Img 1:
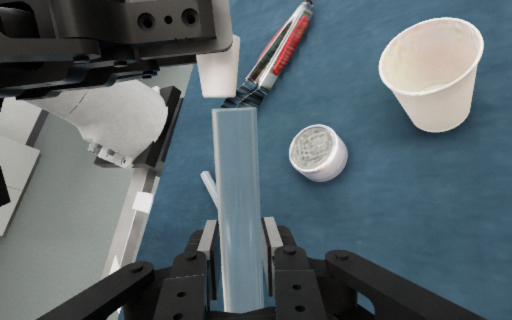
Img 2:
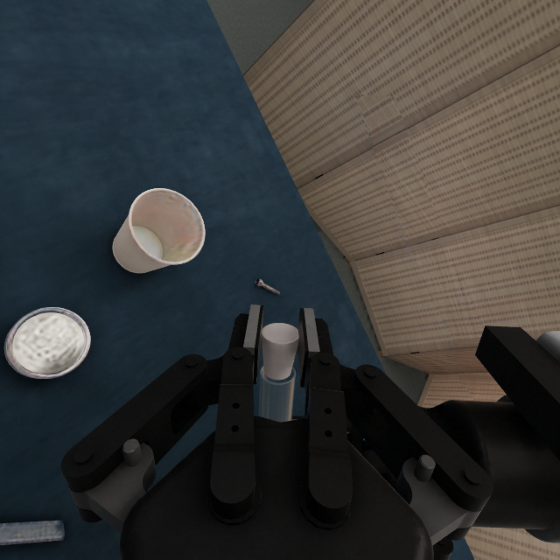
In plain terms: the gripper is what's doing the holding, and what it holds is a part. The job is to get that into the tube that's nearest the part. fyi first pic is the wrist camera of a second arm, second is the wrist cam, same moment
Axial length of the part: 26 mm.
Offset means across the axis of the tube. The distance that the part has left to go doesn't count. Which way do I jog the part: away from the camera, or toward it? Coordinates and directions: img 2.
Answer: away
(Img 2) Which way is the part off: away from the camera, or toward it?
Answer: toward
